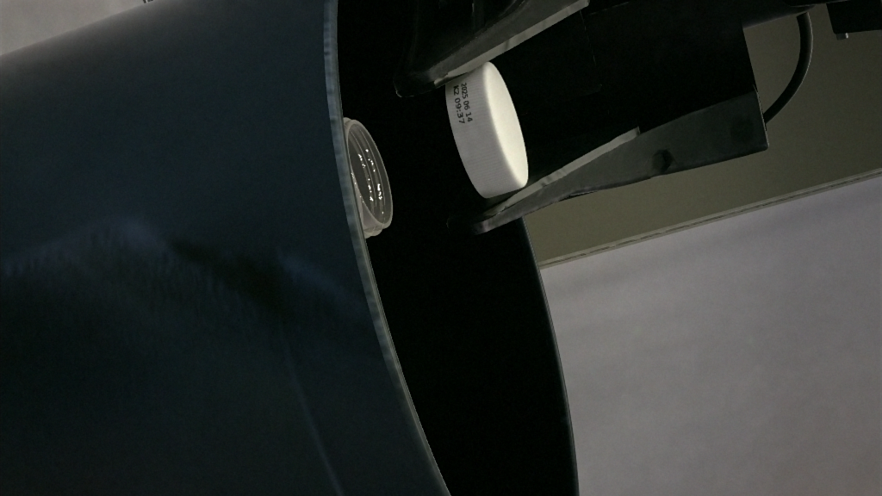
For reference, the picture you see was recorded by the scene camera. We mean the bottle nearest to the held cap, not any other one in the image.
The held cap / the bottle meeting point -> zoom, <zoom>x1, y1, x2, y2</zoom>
<zoom>280, 10, 550, 280</zoom>
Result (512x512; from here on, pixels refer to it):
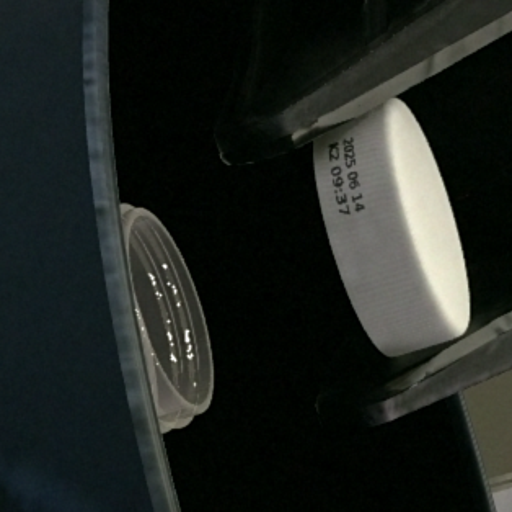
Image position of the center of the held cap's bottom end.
(358, 237)
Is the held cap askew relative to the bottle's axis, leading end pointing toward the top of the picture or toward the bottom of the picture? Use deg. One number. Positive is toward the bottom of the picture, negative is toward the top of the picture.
-1
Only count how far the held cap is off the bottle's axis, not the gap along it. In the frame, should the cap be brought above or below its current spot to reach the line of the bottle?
Below
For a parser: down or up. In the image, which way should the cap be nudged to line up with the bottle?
down
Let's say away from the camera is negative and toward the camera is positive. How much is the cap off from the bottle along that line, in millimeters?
-4.5 mm
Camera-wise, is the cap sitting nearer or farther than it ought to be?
farther
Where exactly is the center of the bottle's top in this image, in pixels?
(171, 310)
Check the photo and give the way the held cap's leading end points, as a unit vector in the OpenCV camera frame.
[-0.93, 0.25, 0.28]
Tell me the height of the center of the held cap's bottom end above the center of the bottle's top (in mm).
32.1 mm
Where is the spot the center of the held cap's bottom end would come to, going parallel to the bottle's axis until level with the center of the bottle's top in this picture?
(175, 295)
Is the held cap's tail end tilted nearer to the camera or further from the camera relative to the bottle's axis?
Nearer
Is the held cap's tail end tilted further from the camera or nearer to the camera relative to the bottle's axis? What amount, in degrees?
Nearer, 2 degrees
